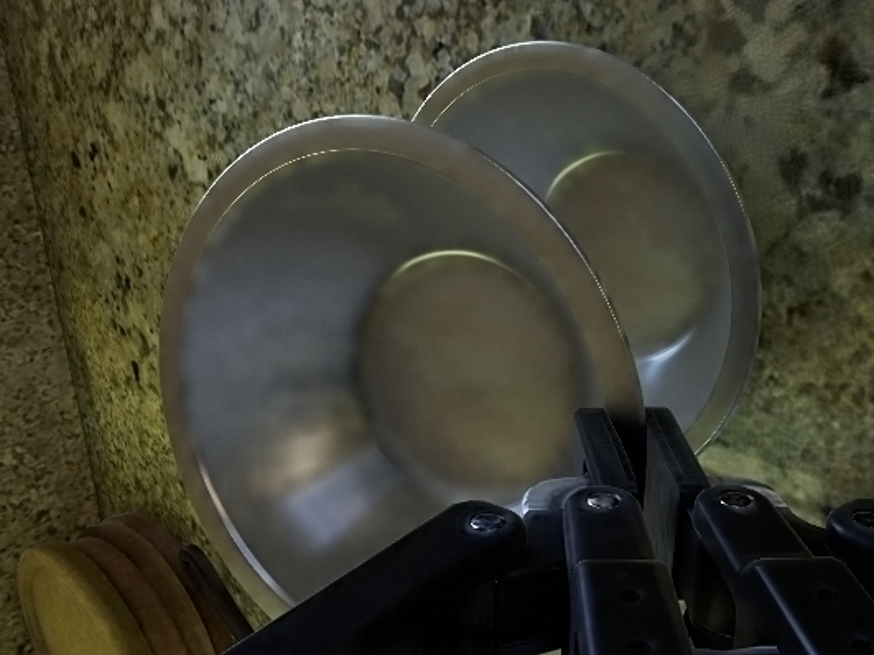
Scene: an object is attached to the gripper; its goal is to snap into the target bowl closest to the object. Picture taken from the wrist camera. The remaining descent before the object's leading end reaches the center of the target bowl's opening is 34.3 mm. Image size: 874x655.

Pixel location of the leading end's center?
[466, 376]
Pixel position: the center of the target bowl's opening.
[538, 283]
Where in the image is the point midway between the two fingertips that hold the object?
[619, 449]
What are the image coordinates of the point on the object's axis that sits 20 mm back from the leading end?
[427, 393]
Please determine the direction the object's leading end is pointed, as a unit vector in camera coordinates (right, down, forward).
[0.48, -0.19, 0.85]
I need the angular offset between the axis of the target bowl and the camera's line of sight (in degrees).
40
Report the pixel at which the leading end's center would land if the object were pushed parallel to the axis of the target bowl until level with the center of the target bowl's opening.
[537, 343]
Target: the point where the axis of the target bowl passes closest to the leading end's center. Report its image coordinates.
[464, 310]
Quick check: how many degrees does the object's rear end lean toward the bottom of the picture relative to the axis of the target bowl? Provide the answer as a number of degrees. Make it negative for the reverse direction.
-1
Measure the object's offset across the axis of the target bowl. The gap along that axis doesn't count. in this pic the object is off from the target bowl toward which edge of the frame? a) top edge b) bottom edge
b
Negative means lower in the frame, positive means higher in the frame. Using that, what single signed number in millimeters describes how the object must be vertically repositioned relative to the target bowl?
+17.4 mm
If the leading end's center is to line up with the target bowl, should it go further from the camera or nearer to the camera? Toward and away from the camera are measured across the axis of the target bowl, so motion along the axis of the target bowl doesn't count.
nearer
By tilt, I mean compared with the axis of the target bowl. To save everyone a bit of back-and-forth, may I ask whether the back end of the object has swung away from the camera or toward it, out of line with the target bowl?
Toward
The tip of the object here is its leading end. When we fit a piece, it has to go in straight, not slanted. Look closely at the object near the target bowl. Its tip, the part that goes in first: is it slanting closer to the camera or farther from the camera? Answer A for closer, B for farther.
B
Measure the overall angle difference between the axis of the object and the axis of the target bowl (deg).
13
